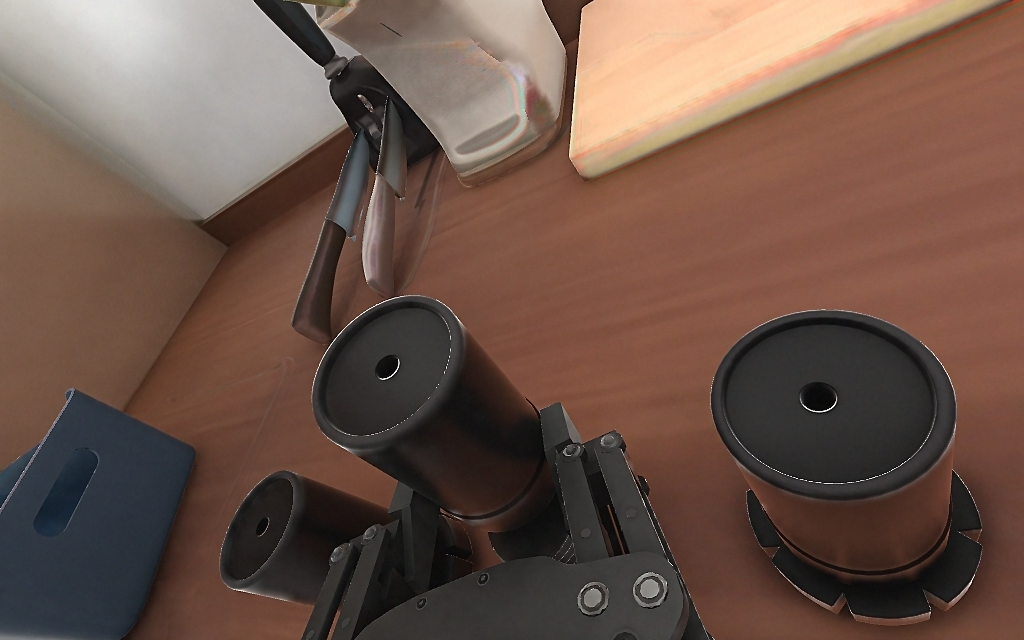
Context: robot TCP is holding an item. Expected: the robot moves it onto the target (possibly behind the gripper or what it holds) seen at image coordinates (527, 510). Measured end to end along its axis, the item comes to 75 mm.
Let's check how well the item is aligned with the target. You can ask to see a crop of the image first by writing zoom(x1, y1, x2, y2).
zoom(230, 200, 670, 640)
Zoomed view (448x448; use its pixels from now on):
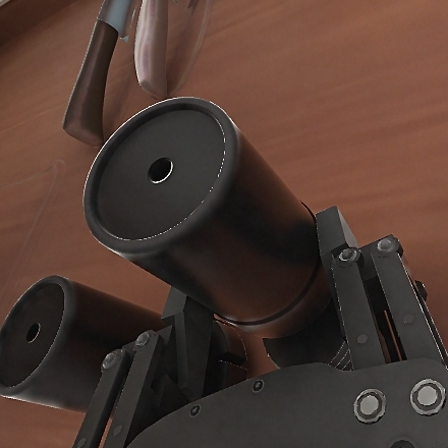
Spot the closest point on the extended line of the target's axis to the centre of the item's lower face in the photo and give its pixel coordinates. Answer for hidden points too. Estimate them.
(285, 307)
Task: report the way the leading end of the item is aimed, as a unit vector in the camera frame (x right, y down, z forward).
[0.36, 0.55, 0.75]
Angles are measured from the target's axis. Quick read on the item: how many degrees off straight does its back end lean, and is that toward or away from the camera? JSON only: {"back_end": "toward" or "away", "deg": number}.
{"back_end": "toward", "deg": 12}
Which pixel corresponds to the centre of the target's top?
(303, 316)
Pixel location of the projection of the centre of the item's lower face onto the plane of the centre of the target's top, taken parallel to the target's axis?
(294, 281)
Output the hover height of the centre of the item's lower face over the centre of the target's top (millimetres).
10.7
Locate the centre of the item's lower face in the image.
(278, 271)
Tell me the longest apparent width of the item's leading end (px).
131
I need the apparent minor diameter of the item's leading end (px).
112
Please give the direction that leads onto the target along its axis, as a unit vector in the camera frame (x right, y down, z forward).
[0.54, 0.54, 0.64]
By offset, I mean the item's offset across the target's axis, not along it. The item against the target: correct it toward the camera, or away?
toward the camera
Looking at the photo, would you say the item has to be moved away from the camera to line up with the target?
No
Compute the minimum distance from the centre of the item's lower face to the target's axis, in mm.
13.2
